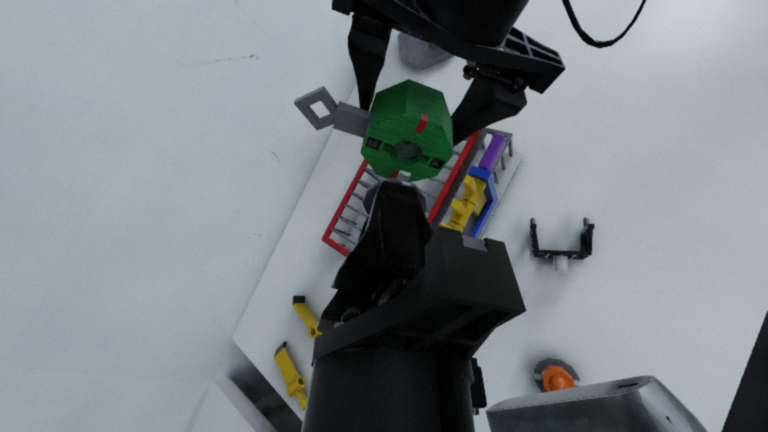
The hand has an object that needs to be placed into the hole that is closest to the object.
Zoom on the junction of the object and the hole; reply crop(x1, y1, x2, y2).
crop(330, 120, 460, 250)
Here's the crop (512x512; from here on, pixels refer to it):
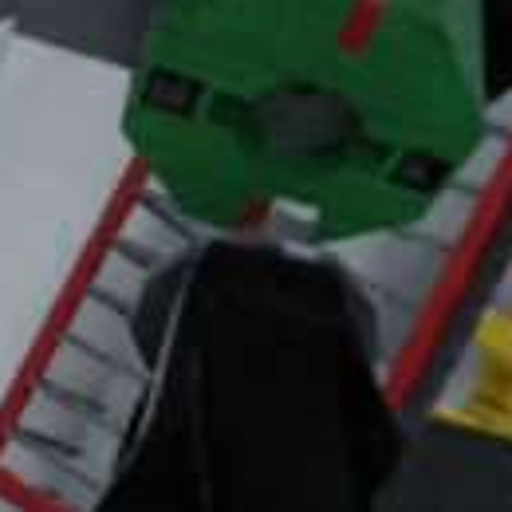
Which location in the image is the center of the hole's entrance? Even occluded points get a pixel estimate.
(298, 132)
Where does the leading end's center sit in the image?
(261, 272)
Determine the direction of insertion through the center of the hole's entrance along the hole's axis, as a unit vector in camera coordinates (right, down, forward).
[0.10, -0.84, 0.53]
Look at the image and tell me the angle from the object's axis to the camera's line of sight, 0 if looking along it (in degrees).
43
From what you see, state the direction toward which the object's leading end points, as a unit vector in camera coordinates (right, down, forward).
[0.10, -0.74, 0.66]
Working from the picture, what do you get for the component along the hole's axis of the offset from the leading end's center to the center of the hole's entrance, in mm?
38.2
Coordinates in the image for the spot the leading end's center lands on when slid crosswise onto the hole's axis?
(286, 289)
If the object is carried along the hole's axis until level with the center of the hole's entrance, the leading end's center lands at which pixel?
(276, 114)
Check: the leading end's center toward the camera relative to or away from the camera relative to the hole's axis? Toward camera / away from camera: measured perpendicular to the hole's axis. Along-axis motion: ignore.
toward
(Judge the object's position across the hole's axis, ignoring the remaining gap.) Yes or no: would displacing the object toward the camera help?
No
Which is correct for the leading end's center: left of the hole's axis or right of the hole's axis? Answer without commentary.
left
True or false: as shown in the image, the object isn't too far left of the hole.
False
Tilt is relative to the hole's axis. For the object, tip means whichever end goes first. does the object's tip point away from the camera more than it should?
yes
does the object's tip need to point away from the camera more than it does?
no
